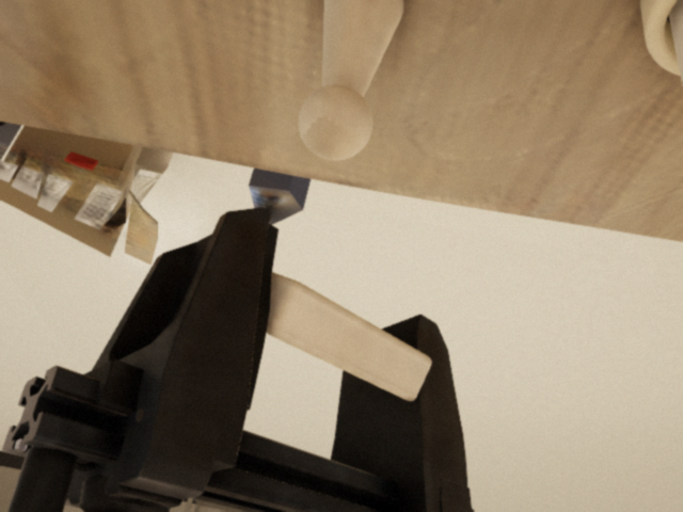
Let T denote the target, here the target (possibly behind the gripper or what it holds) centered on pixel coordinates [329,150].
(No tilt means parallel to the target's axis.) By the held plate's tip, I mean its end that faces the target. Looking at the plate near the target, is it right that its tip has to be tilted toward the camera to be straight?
No
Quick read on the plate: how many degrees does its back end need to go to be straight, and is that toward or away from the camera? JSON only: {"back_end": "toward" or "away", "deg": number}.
{"back_end": "toward", "deg": 23.0}
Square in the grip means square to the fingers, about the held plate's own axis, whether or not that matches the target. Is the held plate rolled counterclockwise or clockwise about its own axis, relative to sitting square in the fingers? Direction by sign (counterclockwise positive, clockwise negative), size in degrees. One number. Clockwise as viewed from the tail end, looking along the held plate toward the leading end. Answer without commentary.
-2.4
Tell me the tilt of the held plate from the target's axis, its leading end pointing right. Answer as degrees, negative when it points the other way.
13.7
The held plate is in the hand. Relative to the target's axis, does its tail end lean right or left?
left
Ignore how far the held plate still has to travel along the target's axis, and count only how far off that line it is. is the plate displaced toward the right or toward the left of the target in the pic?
toward the right
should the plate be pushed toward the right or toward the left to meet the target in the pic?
toward the left
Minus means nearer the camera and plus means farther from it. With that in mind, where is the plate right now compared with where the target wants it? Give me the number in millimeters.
-1 mm
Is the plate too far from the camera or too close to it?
Too close to the camera, by 1 mm.
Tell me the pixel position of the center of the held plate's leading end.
(308, 298)
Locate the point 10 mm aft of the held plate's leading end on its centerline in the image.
(288, 339)
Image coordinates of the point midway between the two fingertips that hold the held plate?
(316, 288)
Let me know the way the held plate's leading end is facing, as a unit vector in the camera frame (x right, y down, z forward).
[0.44, -0.89, 0.15]
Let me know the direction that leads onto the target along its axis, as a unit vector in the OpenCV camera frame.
[0.17, -0.84, 0.52]
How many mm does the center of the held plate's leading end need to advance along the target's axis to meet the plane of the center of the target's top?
44 mm
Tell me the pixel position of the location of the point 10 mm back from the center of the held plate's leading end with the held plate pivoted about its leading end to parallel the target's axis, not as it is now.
(299, 339)
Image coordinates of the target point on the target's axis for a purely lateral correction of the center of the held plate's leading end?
(294, 298)
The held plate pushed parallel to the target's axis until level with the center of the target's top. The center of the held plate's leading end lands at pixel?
(341, 149)
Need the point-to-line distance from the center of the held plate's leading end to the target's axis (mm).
3 mm
